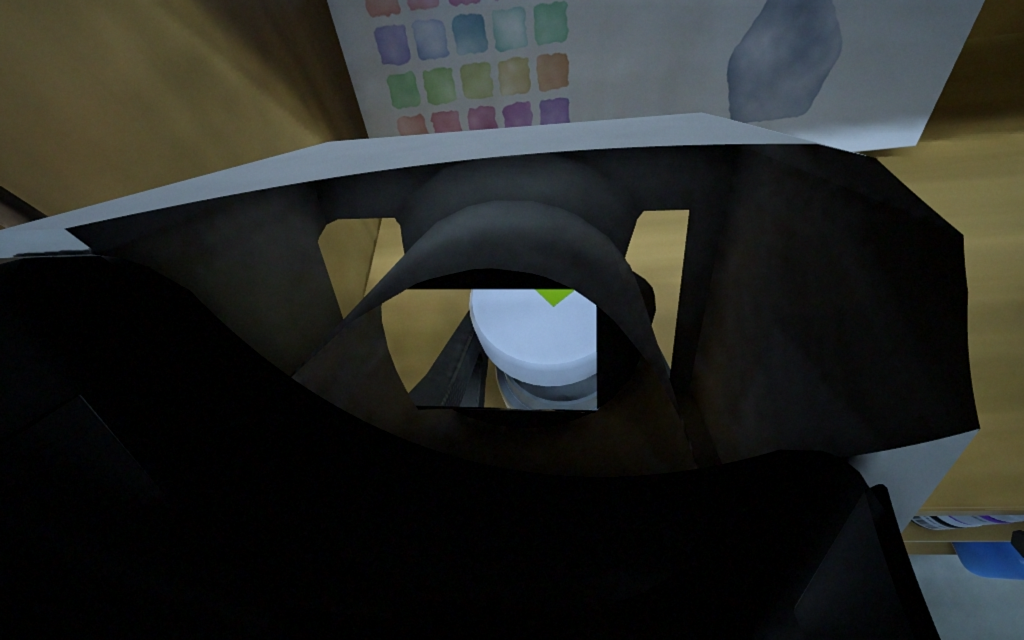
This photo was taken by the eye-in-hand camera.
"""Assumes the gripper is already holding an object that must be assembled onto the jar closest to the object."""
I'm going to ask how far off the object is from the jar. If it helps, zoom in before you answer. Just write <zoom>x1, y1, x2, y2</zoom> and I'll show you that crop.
<zoom>450, 240, 670, 460</zoom>
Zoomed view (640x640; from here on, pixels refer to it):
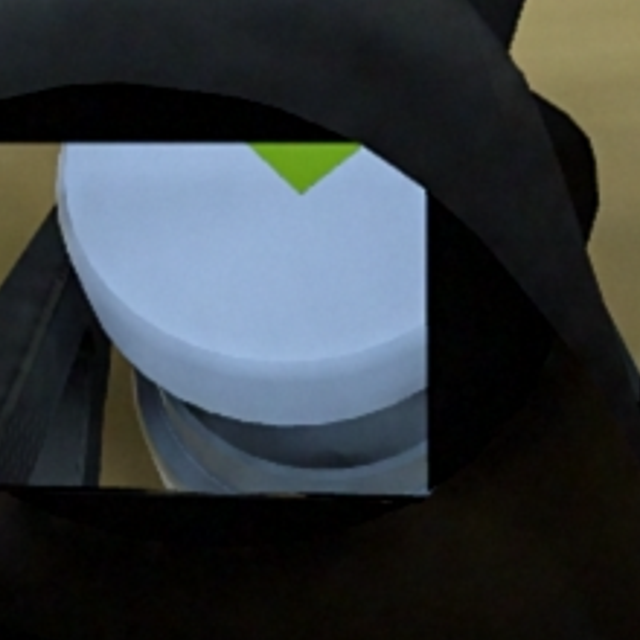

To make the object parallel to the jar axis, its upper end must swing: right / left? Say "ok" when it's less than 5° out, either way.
ok

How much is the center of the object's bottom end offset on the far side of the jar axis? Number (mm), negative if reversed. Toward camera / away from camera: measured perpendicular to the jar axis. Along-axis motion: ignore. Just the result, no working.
4.7

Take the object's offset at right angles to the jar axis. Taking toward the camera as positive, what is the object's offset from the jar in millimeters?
-4.7 mm

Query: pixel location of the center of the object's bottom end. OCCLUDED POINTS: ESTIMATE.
(291, 222)

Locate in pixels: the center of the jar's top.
(320, 305)

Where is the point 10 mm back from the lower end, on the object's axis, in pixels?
(288, 173)

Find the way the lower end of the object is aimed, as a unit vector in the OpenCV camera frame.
[0.12, 0.48, 0.87]

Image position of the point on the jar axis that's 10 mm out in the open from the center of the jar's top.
(319, 262)

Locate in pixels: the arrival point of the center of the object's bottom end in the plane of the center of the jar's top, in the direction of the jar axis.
(294, 269)

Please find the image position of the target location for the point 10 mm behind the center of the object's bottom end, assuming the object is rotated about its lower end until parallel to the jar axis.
(288, 171)
